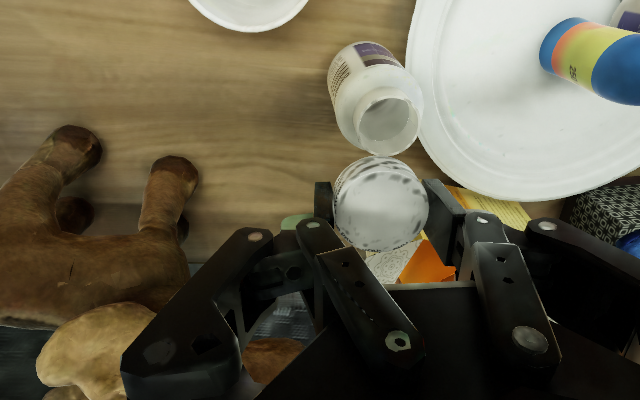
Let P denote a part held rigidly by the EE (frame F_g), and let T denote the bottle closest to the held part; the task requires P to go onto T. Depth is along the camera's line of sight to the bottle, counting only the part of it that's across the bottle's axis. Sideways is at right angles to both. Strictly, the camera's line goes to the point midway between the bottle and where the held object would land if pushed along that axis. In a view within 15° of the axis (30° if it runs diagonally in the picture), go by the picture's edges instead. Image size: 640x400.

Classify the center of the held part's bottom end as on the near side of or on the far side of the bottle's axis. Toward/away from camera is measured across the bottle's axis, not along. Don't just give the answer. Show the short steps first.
Leading end at [375, 195], bottle at [388, 127]
Gap along the axis ≈ 27.2 mm
Pushed straight on, it lands at [365, 166]
Its miss has a component of 26.0 px to the far side
Scale that way ≈ 1.8 px/mm
Offset = 26.0 / 1.8 = 14.4 mm
=> far side

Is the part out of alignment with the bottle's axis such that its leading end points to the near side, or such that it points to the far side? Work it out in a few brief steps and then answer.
If it were straight, the part would be seen about 35° from end-on
It's seen about 26° from end-on
Its rear end leans 35 - 26 = 9° to the near side, so its leading end points to the far side
=> far side
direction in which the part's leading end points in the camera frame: [-0.02, -0.43, 0.90]
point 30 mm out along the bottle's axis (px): [404, 156]
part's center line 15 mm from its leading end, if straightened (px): [382, 215]
